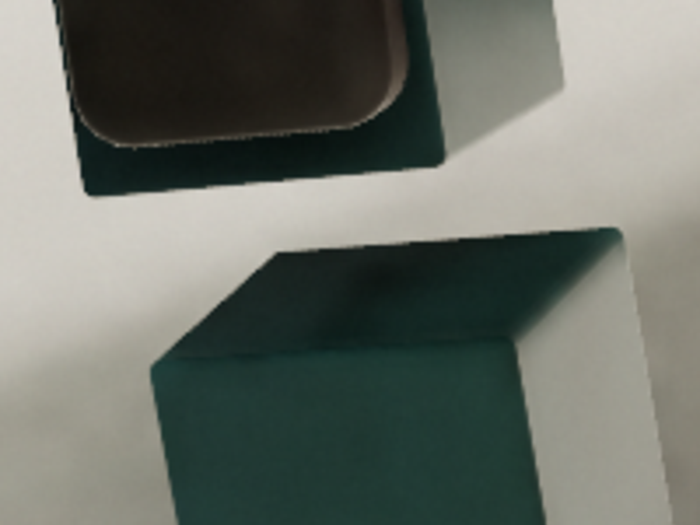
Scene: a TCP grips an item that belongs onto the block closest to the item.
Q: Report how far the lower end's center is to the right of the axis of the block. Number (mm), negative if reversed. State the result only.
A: -2.2

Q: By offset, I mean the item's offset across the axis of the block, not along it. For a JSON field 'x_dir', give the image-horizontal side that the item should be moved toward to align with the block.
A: right

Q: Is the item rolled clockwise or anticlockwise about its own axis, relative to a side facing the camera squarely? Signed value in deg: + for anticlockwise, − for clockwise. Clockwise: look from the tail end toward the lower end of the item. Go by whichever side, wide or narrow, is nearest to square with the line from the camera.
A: -22

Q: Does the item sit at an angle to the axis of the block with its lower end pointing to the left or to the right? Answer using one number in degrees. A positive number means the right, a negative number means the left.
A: -1

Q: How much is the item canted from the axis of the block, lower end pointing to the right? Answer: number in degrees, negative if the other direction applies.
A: -1

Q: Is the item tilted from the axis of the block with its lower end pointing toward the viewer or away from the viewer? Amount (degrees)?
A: 5 deg toward

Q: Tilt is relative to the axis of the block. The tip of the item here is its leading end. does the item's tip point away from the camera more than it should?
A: no

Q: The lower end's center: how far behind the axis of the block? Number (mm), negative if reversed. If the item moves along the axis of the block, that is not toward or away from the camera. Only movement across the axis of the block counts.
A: 2.5
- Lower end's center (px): (328, 147)
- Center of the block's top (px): (387, 292)
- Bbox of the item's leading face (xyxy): [80, 94, 571, 202]
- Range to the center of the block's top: 54.6 cm
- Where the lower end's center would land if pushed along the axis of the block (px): (353, 289)
